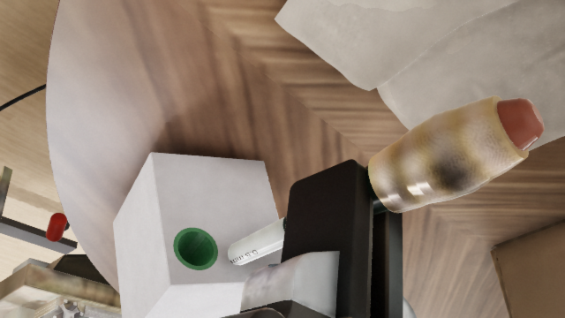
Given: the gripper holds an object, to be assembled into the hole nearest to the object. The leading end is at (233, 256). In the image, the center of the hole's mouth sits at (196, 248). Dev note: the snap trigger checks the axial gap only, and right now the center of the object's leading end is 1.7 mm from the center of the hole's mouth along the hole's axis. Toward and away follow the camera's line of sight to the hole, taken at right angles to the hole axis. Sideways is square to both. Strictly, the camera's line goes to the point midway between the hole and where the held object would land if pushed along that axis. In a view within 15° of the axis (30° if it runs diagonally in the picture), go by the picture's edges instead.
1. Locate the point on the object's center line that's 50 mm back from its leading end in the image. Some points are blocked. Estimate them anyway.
(374, 190)
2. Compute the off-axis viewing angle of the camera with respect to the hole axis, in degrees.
34°
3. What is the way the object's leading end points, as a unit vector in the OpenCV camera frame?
[-0.71, 0.41, 0.57]
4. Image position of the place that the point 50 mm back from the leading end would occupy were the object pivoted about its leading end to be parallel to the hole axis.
(321, 158)
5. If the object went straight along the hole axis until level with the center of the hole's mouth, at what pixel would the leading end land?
(231, 258)
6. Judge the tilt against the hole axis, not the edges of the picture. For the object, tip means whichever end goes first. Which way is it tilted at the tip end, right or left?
left
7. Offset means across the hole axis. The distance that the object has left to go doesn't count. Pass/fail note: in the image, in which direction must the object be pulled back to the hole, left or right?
Left
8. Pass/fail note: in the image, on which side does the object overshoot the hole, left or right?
Right
